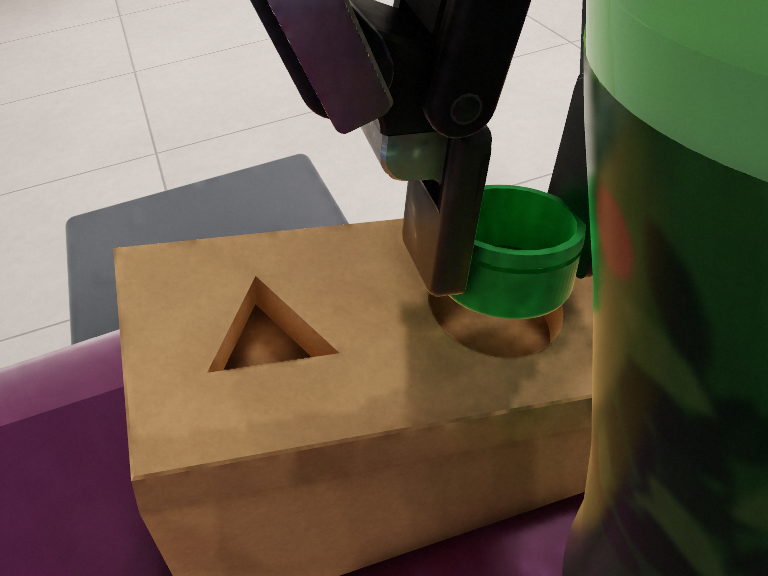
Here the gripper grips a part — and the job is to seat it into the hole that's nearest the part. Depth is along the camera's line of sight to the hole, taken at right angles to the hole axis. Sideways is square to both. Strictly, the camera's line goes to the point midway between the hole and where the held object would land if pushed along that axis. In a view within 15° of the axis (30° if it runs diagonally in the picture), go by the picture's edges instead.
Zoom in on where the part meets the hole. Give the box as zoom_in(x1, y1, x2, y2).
zoom_in(360, 180, 590, 410)
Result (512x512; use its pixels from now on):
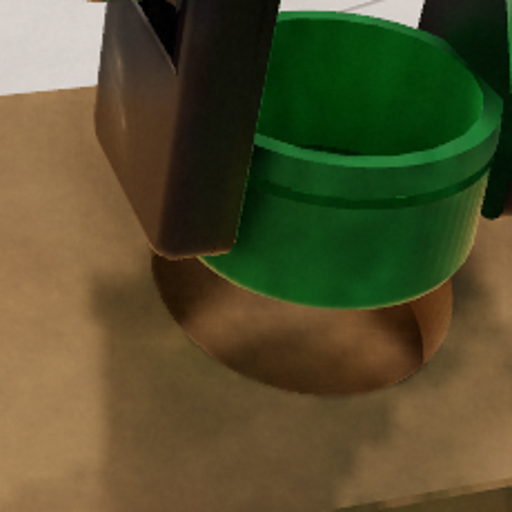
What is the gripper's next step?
Tilt the part's rear end 10 degrees to the right and 13 degrees toward the viewer, pivoting on its leading end. Then push it straight in.
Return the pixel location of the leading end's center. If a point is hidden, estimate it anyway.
[318, 230]
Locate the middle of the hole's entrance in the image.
[302, 268]
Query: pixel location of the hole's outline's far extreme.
[341, 168]
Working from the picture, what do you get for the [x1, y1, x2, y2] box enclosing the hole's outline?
[150, 155, 452, 395]
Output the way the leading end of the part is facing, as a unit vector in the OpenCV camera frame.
[-0.04, 0.82, 0.56]
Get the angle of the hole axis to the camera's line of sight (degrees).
42 degrees
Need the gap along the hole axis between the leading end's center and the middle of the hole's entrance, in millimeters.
5.9 mm
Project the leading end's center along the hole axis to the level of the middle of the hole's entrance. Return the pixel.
[303, 268]
